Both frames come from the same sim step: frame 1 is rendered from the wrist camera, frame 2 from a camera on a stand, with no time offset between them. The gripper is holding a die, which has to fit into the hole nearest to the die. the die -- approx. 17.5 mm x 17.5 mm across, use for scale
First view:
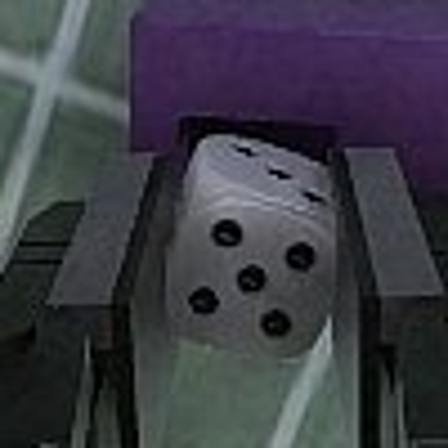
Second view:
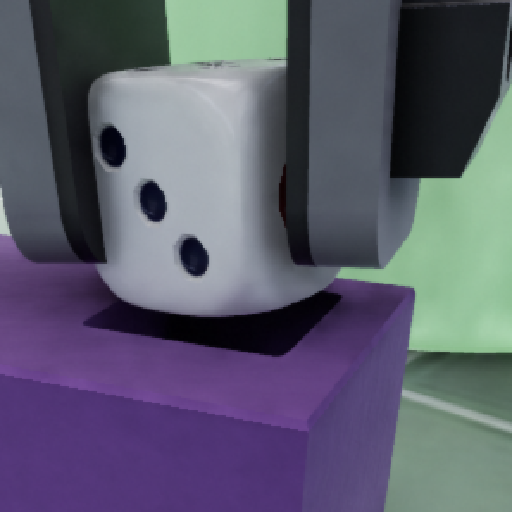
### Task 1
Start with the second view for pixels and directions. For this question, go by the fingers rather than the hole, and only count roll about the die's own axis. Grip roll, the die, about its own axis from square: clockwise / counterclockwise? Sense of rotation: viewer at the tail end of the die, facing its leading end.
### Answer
clockwise
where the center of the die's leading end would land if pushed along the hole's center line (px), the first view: [253, 209]
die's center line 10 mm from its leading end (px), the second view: [219, 168]
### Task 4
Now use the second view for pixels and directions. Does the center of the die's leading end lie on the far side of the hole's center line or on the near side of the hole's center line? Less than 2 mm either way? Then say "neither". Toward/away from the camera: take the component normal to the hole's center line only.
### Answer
neither
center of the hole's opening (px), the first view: [254, 196]
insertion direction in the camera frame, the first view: [0.10, -0.26, 0.96]
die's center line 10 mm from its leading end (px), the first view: [252, 249]
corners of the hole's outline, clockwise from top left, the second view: [77, 325], [169, 270], [346, 294], [282, 358]
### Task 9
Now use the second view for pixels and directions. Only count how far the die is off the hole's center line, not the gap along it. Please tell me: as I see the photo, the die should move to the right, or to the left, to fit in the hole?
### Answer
To the left
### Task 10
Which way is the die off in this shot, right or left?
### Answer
It's off to the right.
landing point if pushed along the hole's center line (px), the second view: [225, 304]
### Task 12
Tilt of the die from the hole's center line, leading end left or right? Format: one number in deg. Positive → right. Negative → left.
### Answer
+4.5
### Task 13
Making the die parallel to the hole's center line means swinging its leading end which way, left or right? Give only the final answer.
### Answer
left
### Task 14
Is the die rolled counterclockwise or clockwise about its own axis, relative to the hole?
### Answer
clockwise
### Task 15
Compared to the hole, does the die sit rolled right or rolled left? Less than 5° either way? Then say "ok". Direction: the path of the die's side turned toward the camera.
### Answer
left
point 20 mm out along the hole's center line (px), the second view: [224, 46]
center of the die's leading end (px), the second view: [225, 290]
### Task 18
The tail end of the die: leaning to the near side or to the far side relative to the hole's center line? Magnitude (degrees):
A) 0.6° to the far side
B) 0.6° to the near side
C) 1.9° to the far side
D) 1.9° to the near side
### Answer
C
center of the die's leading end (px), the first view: [252, 213]
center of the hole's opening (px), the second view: [218, 309]
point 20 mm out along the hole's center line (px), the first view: [236, 271]
